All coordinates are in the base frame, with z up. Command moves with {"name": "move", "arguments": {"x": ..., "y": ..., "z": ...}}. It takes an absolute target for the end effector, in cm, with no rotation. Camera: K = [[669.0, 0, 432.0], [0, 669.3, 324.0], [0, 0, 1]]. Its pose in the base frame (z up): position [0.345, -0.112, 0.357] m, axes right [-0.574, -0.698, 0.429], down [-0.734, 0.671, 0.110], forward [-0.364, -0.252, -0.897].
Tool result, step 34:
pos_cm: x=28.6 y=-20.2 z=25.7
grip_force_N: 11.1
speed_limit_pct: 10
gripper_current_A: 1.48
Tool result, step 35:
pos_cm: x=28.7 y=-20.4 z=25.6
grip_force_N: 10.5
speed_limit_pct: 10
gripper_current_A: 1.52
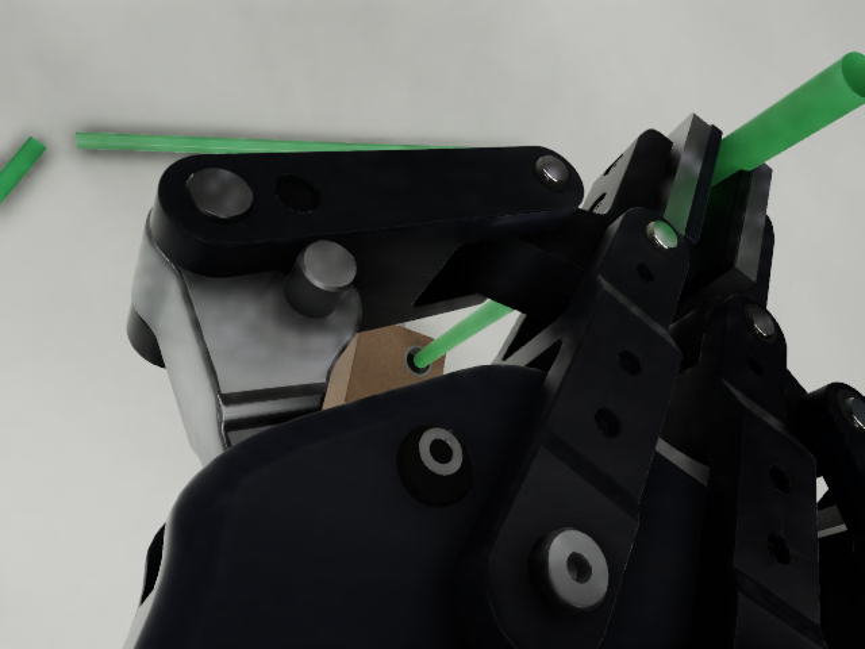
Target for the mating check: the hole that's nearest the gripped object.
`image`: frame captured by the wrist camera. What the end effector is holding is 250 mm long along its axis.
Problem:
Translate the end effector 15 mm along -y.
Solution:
{"name": "move", "arguments": {"x": 28.7, "y": -21.9, "z": 25.6}}

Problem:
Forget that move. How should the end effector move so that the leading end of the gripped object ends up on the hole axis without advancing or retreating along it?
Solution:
{"name": "move", "arguments": {"x": 28.7, "y": -20.4, "z": 25.6}}
